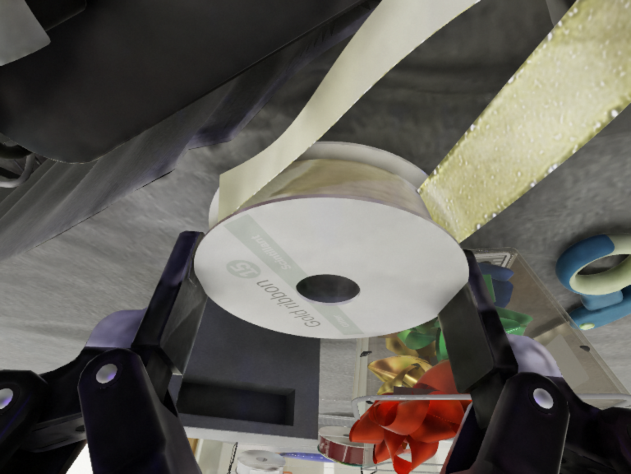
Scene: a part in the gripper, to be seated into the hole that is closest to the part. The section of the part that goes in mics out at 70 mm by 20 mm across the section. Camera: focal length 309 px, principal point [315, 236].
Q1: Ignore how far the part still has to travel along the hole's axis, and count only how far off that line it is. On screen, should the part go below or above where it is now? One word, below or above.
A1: below
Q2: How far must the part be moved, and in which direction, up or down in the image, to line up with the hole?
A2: 17.1 mm down
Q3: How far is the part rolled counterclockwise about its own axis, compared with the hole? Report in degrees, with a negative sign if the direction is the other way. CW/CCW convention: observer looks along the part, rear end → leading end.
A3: 0
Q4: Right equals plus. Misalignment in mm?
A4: 2.1 mm
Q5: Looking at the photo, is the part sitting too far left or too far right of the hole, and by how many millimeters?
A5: Too far right, 2.1 mm
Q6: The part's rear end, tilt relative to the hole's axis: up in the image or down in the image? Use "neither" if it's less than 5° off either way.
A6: neither
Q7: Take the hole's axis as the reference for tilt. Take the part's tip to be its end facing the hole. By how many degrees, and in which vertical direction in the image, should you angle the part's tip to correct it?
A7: 2° down
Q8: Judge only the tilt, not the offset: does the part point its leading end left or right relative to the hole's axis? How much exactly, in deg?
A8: left, 1°
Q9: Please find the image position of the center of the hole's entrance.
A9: [239, 399]
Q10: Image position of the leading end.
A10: [288, 311]
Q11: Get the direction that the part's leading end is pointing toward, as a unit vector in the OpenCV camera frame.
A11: [-0.38, 0.57, 0.73]
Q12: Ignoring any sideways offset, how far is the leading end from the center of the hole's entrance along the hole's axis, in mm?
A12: Hard to tell from nearly end-on: about 79 to 101 mm. A side view would help.
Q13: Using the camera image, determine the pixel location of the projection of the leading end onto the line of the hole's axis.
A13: [281, 350]
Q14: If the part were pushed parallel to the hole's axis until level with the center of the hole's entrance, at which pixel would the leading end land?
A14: [246, 370]
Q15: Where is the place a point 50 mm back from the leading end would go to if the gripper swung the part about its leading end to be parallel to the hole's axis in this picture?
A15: [336, 245]
